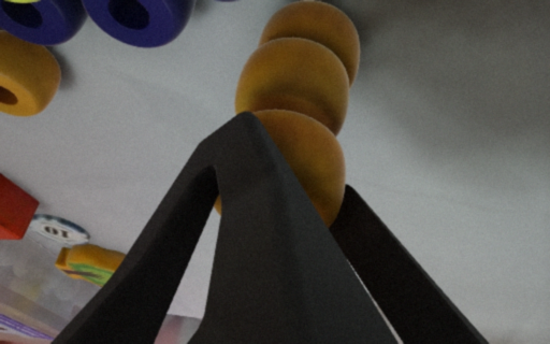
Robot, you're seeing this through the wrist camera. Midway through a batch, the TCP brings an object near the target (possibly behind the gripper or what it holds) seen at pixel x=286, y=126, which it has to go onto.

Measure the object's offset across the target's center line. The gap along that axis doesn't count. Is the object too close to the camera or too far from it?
Too close
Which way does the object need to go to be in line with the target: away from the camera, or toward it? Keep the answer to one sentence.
It needs to go away from the camera.
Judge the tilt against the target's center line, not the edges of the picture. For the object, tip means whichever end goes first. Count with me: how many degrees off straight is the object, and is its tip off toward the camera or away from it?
4 degrees, away from the camera.
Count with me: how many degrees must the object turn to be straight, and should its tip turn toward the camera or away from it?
4 degrees, toward the camera.
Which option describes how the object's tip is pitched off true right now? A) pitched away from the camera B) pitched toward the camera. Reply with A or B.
A
